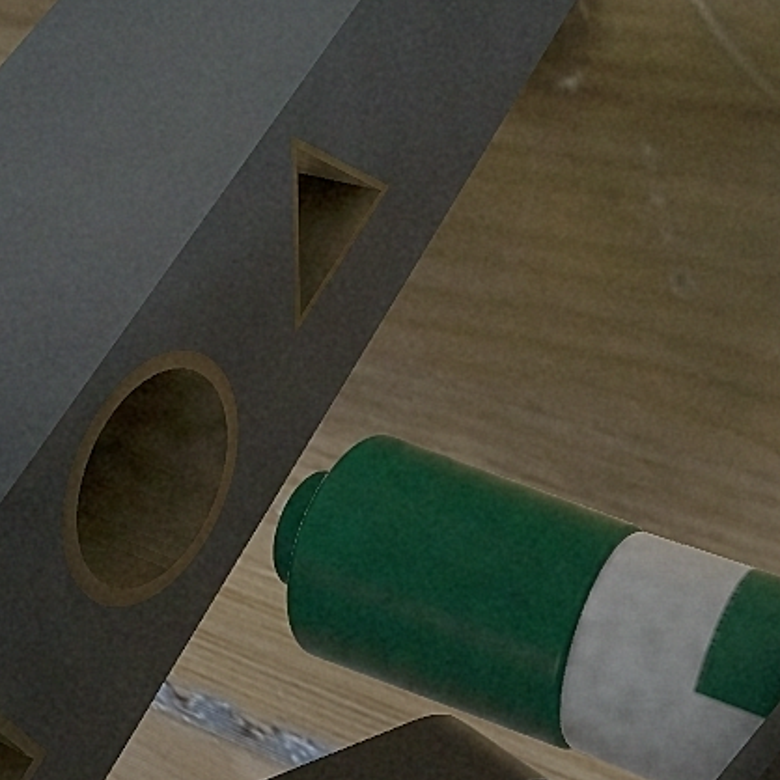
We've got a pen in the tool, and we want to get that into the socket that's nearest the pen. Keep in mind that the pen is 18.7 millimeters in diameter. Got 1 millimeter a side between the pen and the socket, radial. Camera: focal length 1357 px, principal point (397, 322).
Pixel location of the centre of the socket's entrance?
(157, 478)

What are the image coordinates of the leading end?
(306, 527)

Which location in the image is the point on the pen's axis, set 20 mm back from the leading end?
(520, 606)

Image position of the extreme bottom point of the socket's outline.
(114, 588)

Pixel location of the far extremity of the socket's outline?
(215, 499)

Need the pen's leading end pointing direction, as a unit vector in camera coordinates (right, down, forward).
[-0.85, -0.23, 0.47]

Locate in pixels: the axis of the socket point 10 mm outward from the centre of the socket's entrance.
(245, 511)

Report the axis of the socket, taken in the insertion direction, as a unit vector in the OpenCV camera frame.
[-0.86, -0.23, 0.46]

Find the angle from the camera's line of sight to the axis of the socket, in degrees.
55

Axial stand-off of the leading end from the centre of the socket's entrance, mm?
17.7 mm

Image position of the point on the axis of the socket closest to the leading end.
(317, 537)

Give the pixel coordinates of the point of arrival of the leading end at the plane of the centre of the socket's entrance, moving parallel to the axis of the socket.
(143, 467)

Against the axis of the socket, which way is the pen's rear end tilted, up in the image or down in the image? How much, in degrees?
0°

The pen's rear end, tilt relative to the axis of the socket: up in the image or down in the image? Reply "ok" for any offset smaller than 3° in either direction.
ok

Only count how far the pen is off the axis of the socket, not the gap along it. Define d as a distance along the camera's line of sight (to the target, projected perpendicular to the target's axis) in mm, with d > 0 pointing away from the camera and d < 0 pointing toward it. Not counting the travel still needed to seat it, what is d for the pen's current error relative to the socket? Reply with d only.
-2.6

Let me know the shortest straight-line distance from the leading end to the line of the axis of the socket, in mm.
2.6
